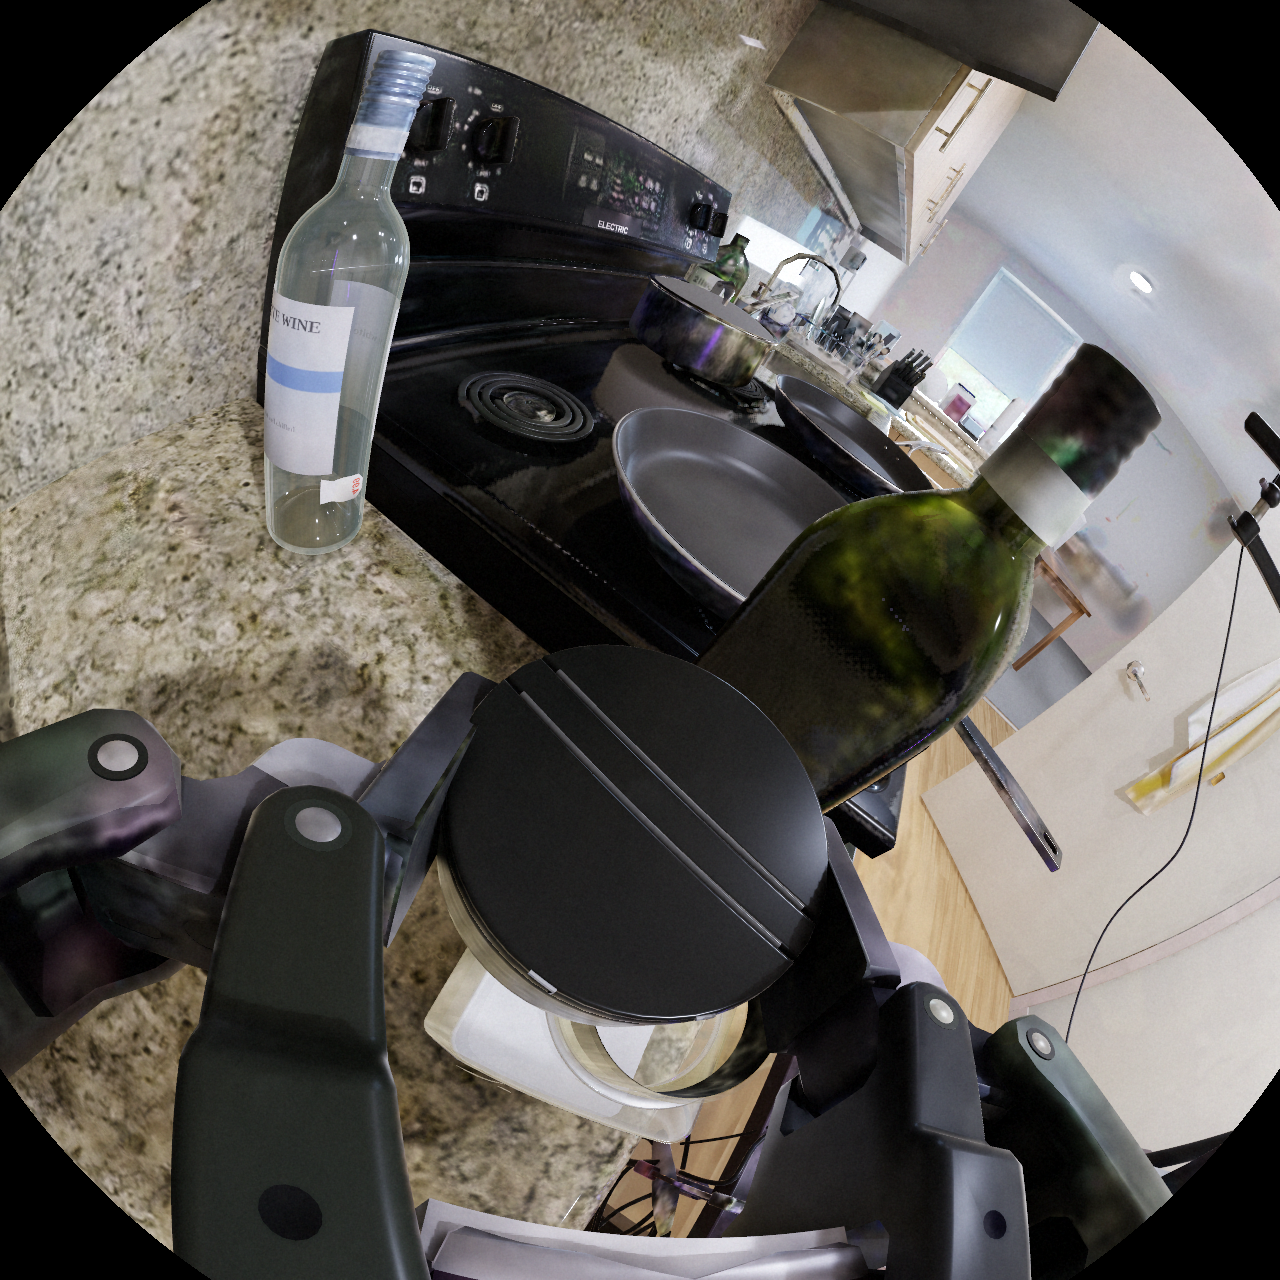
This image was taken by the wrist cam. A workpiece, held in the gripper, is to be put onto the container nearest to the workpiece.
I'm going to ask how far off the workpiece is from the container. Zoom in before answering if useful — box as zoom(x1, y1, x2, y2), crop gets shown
zoom(180, 450, 950, 1220)
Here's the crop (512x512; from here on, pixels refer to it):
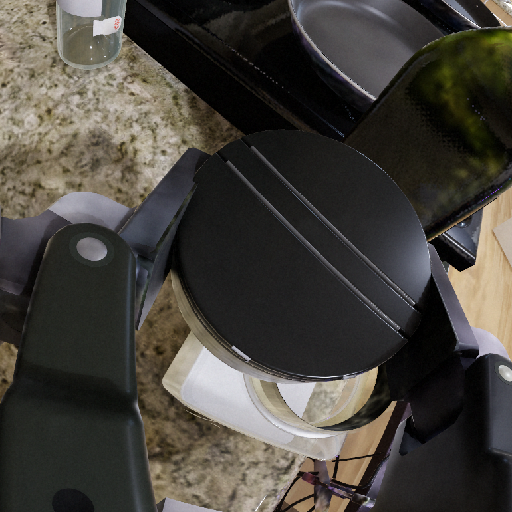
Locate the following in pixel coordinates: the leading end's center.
[288, 268]
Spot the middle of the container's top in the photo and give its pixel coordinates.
[344, 361]
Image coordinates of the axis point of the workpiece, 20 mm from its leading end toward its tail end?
[321, 237]
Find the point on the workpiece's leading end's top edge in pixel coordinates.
[256, 172]
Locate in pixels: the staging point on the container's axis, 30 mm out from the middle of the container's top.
[403, 350]
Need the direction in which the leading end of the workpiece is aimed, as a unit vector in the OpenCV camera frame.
[-0.37, 0.63, 0.68]
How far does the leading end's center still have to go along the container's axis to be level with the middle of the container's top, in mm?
28 mm
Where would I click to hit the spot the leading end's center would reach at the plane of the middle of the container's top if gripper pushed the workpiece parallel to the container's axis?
[253, 293]
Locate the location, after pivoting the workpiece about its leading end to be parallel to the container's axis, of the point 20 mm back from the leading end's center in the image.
[326, 240]
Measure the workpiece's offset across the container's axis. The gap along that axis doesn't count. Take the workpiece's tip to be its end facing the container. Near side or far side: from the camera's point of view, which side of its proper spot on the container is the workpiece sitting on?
Near side
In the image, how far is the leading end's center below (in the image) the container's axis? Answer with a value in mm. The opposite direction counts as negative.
-30
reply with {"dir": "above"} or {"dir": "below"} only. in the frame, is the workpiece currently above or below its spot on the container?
{"dir": "above"}
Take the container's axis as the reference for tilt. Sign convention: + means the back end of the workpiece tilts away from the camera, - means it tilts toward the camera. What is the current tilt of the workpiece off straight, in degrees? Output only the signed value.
-2
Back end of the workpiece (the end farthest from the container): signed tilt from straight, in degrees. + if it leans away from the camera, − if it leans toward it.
-2°
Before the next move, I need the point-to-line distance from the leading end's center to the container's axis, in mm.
37 mm
